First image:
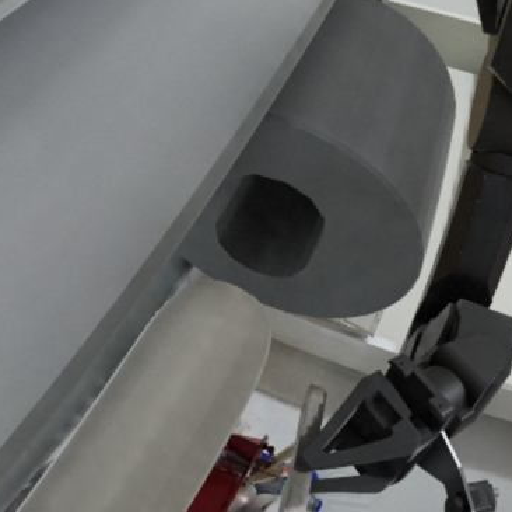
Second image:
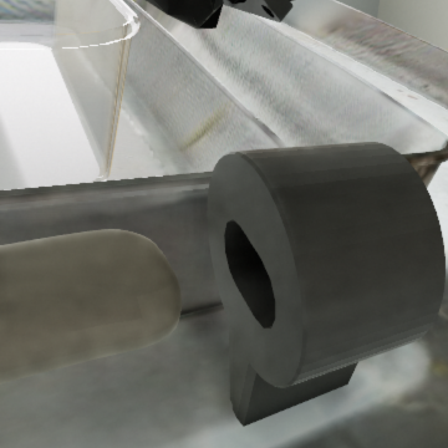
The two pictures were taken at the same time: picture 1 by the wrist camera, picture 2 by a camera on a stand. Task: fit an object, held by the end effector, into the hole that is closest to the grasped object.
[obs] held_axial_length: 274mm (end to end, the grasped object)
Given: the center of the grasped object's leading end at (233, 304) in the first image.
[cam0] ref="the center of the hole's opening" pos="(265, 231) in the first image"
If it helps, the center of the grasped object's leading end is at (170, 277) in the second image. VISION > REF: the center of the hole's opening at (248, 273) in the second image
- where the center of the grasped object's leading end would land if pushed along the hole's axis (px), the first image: (273, 225)

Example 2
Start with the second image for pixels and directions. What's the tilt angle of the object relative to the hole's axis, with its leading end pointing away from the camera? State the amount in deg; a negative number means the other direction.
1

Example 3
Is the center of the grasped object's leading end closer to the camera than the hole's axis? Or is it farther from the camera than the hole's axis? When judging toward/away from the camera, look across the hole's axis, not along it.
farther
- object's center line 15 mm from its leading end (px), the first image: (179, 396)
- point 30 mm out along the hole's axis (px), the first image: (173, 399)
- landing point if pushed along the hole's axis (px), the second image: (243, 263)
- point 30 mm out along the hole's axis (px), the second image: (85, 308)
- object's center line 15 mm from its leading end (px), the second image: (84, 297)

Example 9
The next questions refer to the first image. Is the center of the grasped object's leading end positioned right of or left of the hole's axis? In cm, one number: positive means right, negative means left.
0.06

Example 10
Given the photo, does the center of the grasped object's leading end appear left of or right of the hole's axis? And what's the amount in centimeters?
0.06 cm right
